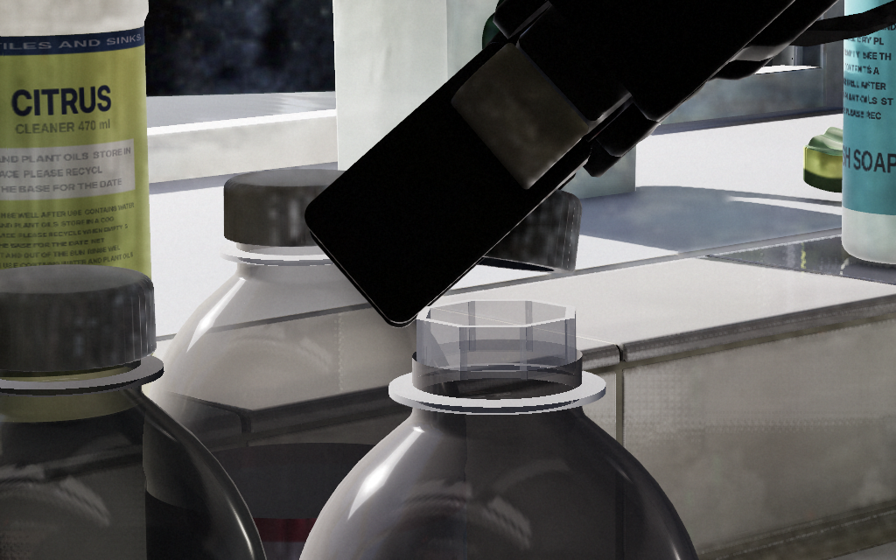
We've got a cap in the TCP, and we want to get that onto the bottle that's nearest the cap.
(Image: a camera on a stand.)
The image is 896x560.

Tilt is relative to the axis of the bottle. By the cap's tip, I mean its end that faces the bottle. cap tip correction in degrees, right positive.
8

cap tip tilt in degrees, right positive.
-8

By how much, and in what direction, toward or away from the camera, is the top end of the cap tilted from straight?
12° away from the camera

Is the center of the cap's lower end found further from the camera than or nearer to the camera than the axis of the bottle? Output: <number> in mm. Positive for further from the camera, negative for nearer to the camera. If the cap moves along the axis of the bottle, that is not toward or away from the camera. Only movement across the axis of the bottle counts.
3.9

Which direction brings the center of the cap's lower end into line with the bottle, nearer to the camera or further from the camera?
Nearer
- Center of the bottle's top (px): [496, 312]
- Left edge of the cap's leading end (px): [373, 246]
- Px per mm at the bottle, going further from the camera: 1.2
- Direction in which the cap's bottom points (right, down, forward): [-0.13, 0.99, -0.04]
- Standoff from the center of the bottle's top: 7.1 mm
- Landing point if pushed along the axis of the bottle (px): [474, 307]
